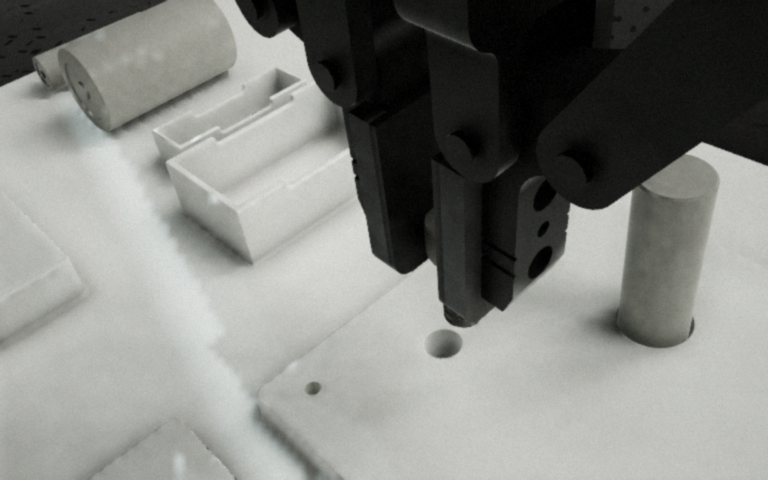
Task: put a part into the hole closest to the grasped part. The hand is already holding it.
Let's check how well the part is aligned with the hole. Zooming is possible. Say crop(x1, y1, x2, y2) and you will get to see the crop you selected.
crop(410, 280, 590, 460)
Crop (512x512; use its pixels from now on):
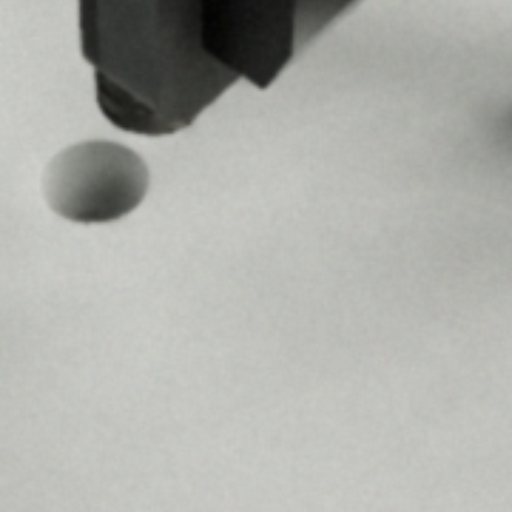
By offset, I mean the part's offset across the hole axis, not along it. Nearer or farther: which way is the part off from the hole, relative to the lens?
Nearer
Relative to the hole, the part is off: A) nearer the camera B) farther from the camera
A
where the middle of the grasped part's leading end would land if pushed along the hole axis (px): (164, 259)
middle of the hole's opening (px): (93, 180)
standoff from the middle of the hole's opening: 19.0 mm
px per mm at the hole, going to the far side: 9.1
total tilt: 5.6°
